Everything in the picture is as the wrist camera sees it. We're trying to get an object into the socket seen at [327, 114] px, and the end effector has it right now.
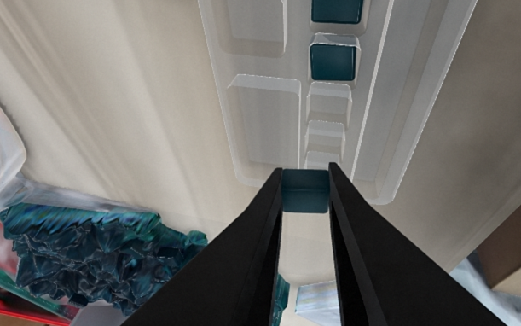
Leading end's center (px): (305, 180)
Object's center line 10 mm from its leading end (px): (305, 203)
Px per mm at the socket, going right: 2.0
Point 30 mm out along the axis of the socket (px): (323, 165)
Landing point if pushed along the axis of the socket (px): (312, 129)

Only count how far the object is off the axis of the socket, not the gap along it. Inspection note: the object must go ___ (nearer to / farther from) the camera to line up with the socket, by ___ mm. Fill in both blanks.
Nearer to, 12.3 mm

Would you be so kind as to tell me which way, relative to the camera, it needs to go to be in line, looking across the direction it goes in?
Toward the camera

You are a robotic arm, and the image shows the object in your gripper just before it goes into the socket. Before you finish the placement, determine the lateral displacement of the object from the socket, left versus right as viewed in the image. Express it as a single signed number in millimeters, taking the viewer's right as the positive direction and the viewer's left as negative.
-6.7 mm

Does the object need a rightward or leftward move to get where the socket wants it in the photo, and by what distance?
Rightward, 6.7 mm
